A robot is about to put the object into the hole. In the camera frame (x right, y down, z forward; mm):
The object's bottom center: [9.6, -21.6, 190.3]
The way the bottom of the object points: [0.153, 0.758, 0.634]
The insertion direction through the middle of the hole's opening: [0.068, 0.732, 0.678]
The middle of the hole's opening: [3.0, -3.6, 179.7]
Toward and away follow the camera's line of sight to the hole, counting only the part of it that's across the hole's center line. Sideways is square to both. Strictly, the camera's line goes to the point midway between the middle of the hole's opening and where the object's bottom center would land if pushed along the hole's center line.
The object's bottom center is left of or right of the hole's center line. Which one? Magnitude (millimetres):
Right, 7.2 mm
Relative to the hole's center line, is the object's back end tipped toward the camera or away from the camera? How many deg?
Away, 3 deg
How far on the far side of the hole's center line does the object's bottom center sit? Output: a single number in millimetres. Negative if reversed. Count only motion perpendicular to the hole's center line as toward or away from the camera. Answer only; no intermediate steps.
19.8
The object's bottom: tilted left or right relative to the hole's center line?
Right
